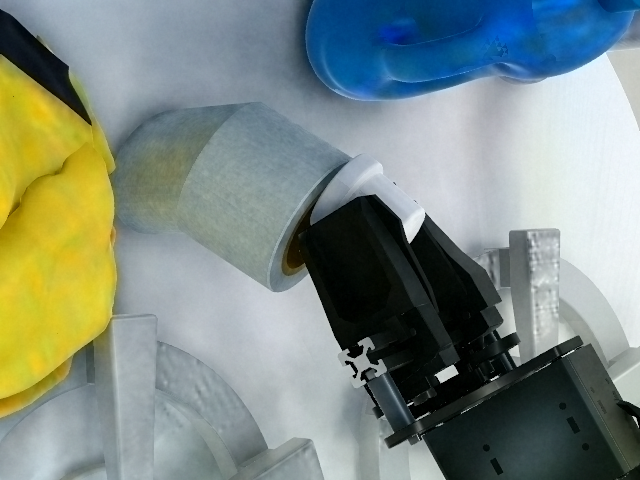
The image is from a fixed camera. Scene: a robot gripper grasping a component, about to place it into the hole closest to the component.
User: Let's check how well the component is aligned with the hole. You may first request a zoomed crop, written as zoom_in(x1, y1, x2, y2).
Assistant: zoom_in(170, 50, 470, 350)
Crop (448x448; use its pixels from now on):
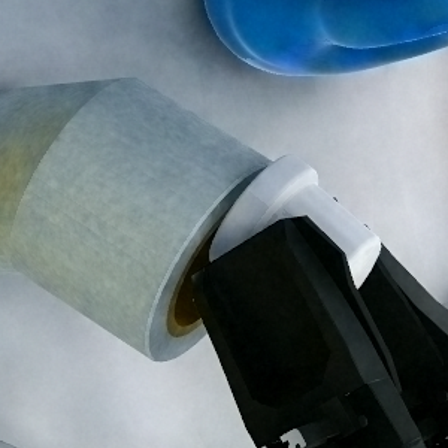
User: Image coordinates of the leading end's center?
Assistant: [251, 208]
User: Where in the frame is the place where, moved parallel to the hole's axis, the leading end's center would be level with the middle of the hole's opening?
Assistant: [243, 202]
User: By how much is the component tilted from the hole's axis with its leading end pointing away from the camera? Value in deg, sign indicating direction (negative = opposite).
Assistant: -3
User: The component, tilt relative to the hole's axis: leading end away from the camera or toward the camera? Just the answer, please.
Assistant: Toward
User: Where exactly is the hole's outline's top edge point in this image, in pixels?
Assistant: [257, 203]
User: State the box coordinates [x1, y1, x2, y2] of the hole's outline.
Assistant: [174, 202, 261, 326]
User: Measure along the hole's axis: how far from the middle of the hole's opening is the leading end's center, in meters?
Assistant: 0.0019 m
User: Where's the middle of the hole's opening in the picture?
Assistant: [218, 264]
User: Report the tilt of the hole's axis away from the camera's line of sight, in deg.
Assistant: 72 degrees
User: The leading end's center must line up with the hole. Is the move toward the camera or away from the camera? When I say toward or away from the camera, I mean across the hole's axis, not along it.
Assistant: Away
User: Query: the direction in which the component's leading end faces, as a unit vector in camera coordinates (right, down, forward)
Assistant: [-0.76, -0.60, 0.25]
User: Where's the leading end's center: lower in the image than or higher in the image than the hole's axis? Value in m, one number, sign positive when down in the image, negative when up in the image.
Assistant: -0.0123
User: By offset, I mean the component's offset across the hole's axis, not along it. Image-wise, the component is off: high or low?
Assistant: High
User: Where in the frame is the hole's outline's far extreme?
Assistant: [237, 275]
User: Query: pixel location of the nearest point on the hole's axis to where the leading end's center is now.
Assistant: [226, 269]
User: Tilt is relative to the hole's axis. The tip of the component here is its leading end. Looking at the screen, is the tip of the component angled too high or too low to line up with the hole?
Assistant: Too high
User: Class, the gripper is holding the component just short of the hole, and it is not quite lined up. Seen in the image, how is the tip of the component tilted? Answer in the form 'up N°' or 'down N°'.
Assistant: up 5°
